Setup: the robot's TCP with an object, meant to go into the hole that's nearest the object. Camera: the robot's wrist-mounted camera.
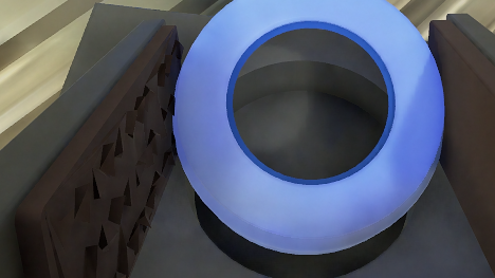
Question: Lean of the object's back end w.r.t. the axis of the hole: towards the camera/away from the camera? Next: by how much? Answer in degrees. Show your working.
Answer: If it were straight, the object would be seen about 26° from end-on
It's seen about 11° from end-on
Its back end leans 26 - 11 = 15° towards the camera, so its leading end points away from the camera
=> 15° towards
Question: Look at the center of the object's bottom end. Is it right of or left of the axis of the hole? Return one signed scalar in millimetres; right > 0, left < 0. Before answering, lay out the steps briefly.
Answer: Leading end at [307, 127], hole at [303, 160]
Gap along the axis ≈ 8.8 mm
Pushed straight in, it lands at [306, 147]
Its miss has a component of 2.4 px right
Scale that way ≈ 5.2 px/mm
Offset = 2.4 / 5.2 = 0.5 mm
=> +0.5
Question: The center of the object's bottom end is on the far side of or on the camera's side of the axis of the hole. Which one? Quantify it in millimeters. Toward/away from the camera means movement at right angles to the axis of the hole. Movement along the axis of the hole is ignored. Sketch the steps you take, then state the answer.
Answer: Leading end at [307, 127], hole at [303, 160]
Gap along the axis ≈ 8.8 mm
Pushed straight in, it lands at [306, 147]
Its miss has a component of 12.9 px away from the camera
Scale that way ≈ 4.8 px/mm
Offset = 12.9 / 4.8 = 2.7 mm
=> 2.7 mm to the far side
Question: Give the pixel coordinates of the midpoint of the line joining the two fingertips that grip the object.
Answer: [306, 77]
